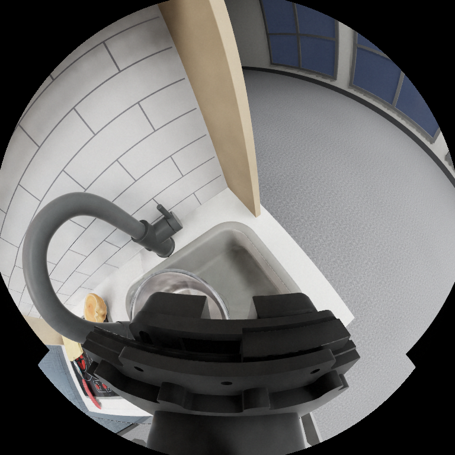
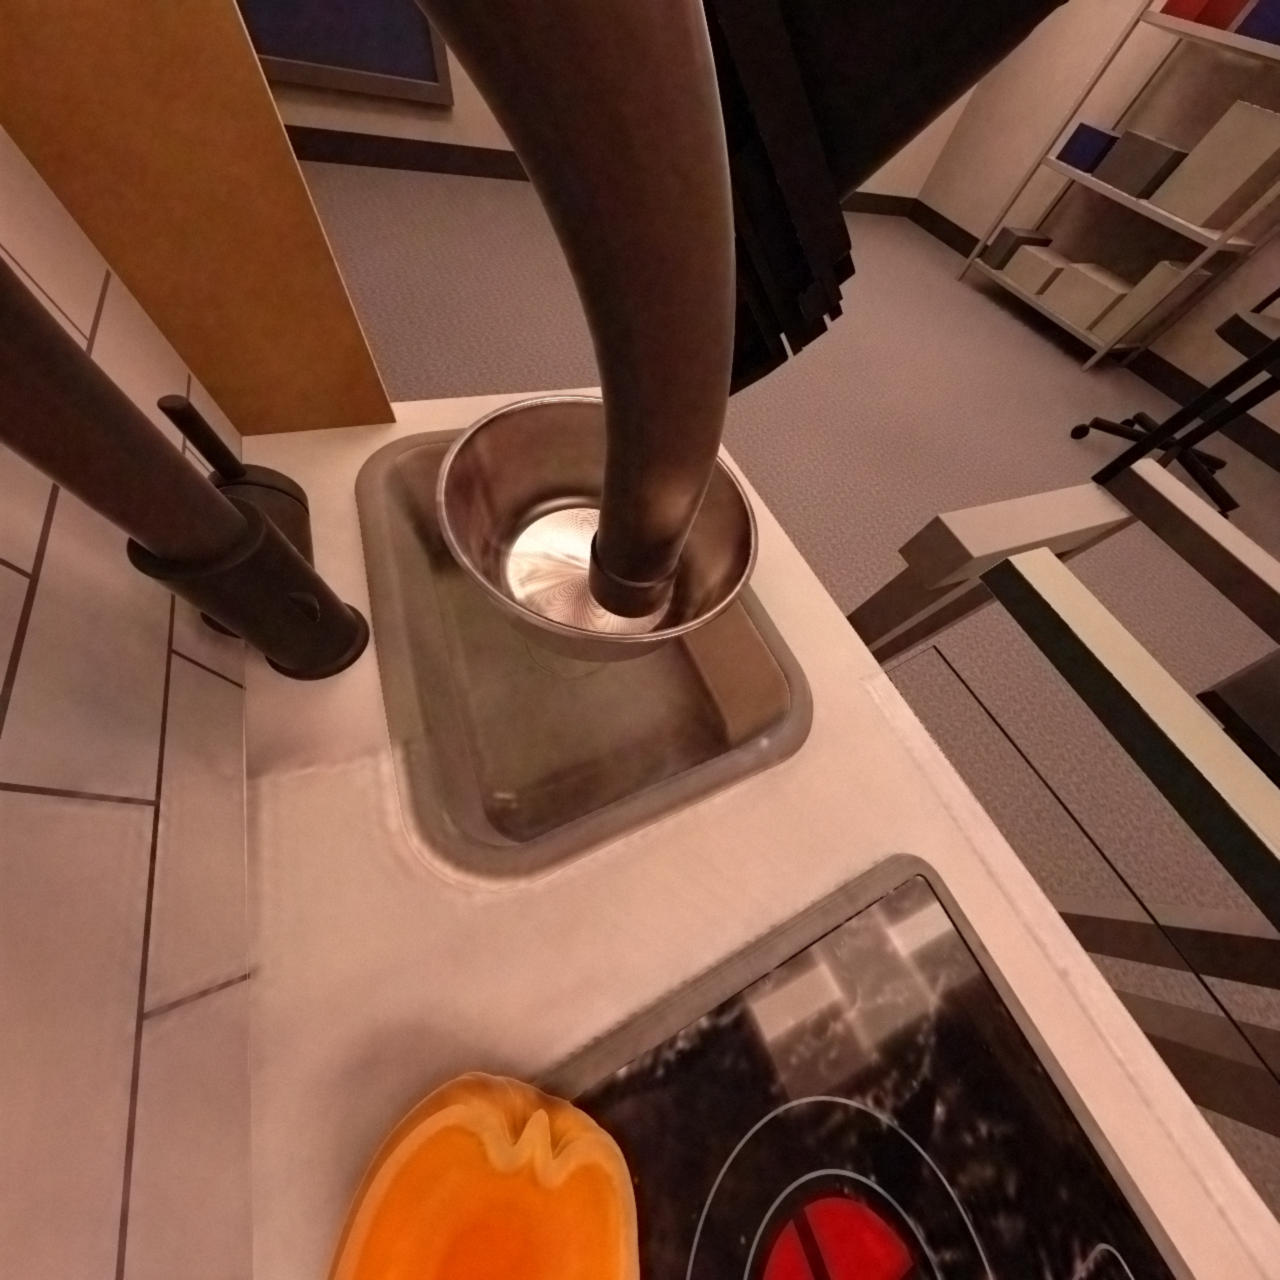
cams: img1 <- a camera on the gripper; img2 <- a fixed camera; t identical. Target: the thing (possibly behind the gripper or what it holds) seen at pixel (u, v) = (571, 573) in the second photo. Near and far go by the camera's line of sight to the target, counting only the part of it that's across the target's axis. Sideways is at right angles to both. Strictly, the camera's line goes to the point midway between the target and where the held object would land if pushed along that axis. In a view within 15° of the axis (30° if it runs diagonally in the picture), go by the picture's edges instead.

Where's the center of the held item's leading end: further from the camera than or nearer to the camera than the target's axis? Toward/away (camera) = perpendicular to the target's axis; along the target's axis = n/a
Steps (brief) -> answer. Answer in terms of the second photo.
The second photo: leading end at (594, 571), target at (571, 573)
The first photo: leading end at (191, 319), target at (197, 310)
Let g be the gap along the axis, d the offset away from the second photo's camera, and s the offset to the right in the second photo
s ≈ 11.3 mm
In the second photo it looks 1.6 mm out along the axis: 0.6 g + 0.8 d - 0.04 s = 1.6
In the first photo it looks 8.9 mm out along the axis: 0.39 g - 0.92 d + 0.02 s = 8.9
Solving: g = 10.2 mm, d = -5.1 mm
Final answer: Nearer
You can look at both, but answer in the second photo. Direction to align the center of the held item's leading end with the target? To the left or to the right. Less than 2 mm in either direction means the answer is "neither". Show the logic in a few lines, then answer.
Leading end at (594, 571), target at (571, 573)
Gap along the axis ≈ 10.1 mm
Pushed straight in, it lands at (593, 584)
Its miss has a component of 22.6 px to the right
Scale that way ≈ 2.0 px/mm
Offset = 22.6 / 2.0 = 11.3 mm
Final answer: Left
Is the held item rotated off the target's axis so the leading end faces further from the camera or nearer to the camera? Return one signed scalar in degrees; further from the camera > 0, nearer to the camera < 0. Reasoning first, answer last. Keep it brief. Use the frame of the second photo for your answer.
Leading end at (594, 571)
10 mm back along its center line: (597, 559)
If it were straight, that would be at (596, 558)
The difference has a component of 0.5 px nearer to the camera
At about 1.71 px/mm, that's 0.5 / 1.71 = 0.3 mm
Its back end leans asin(0.3 / 10) = 2° that way, so its leading end points further from the camera
Final answer: +2
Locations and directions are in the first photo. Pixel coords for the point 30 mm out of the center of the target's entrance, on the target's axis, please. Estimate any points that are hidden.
(187, 311)
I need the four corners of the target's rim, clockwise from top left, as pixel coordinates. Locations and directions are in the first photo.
(124, 295), (233, 218), (306, 311), (167, 384)
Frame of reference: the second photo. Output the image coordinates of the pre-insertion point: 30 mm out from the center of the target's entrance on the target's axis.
(572, 532)
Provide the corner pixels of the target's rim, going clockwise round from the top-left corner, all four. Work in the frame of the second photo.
(364, 448), (632, 419), (815, 721), (449, 884)
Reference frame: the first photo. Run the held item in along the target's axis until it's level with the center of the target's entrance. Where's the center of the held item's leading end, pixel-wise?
(195, 318)
